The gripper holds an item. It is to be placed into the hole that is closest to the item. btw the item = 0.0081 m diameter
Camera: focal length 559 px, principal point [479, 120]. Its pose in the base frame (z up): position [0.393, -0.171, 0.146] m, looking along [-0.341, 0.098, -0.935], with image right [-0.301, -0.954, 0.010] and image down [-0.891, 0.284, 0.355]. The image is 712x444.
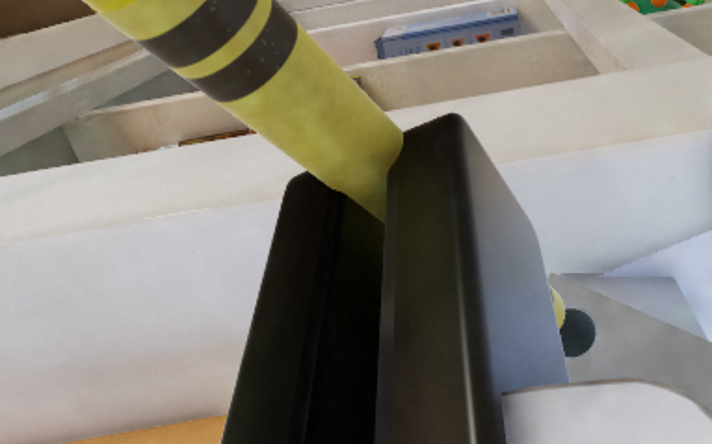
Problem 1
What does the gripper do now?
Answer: Swing the item's rear end 10° to the right and 8° away from the viewer, pivoting on its leading end. Shift the item 3.3 mm to the right and 3.0 mm away from the viewer. Then guide it straight in.

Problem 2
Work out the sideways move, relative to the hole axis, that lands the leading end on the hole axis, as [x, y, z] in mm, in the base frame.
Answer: [1.2, -2.8, -3.2]

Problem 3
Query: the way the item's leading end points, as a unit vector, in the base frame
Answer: [-0.85, -0.15, -0.51]

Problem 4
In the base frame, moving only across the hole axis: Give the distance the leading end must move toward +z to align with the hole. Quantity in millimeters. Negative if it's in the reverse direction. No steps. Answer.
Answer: -3.2

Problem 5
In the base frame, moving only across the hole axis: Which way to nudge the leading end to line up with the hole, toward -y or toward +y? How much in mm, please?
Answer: 2.8 mm -y
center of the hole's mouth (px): [570, 332]
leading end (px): [542, 313]
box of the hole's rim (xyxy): [545, 308, 595, 357]
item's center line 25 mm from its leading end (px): [481, 259]
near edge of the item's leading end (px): [552, 337]
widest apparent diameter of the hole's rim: 50 px
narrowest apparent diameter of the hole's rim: 48 px
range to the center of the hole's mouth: 11.1 cm
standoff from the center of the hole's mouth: 15.3 mm
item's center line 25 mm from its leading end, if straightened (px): [503, 223]
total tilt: 13°
